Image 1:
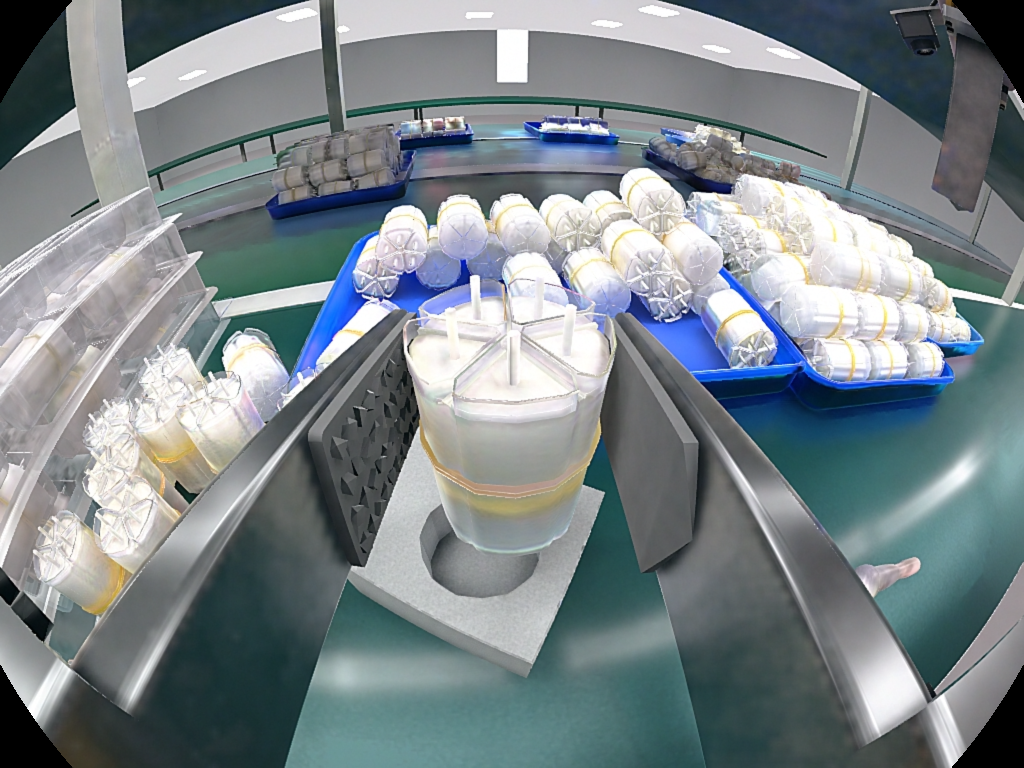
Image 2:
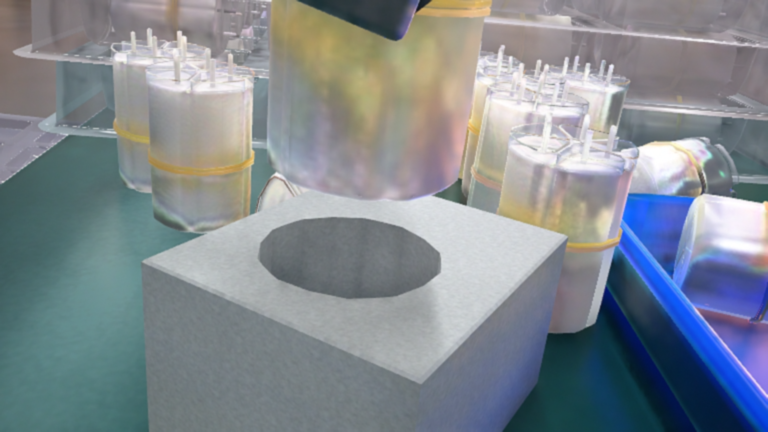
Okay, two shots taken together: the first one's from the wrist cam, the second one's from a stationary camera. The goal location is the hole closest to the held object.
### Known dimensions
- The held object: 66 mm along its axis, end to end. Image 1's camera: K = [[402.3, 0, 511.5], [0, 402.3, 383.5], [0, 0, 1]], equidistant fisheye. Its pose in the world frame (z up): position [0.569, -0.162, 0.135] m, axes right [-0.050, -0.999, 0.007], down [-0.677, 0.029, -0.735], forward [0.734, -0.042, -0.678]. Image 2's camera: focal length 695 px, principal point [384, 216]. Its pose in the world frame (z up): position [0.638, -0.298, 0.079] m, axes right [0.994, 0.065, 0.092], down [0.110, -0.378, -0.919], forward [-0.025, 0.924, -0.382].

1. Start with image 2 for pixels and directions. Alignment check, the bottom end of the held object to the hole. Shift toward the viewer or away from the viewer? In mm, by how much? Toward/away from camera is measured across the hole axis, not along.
Away, 9.8 mm
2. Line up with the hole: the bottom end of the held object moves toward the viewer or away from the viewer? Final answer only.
Away
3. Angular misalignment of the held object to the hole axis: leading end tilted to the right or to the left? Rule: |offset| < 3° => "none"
none
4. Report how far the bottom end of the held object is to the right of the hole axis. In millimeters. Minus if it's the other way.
1.1
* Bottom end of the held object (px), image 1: [509, 499]
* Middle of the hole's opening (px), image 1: [480, 540]
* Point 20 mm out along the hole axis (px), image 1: [477, 511]
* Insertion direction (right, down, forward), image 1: [-0.01, 0.74, 0.68]
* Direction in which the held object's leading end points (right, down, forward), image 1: [0.00, 0.74, 0.67]
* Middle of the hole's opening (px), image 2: [350, 252]
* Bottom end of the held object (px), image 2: [362, 169]
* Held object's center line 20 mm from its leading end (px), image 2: [372, 69]
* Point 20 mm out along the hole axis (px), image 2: [357, 169]
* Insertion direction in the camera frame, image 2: [-0.09, 0.92, 0.38]
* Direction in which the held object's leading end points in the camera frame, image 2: [-0.10, 0.92, 0.38]
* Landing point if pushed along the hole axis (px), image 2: [354, 273]
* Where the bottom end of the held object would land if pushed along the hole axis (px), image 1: [509, 534]
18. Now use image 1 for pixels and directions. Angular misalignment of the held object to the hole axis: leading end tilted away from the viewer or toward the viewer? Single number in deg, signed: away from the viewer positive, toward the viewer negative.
-1
